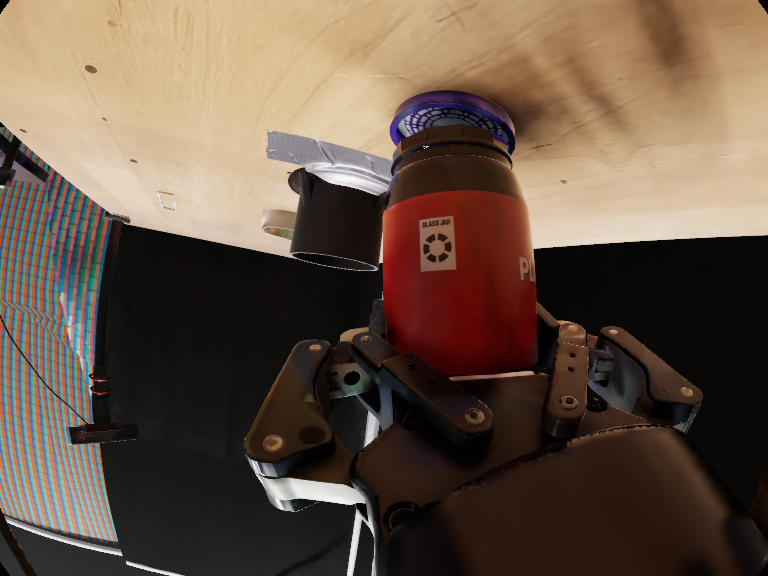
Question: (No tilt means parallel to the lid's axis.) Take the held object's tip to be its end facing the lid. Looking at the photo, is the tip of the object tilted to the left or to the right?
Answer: To the left.
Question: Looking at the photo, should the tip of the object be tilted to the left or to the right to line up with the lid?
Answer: To the right.
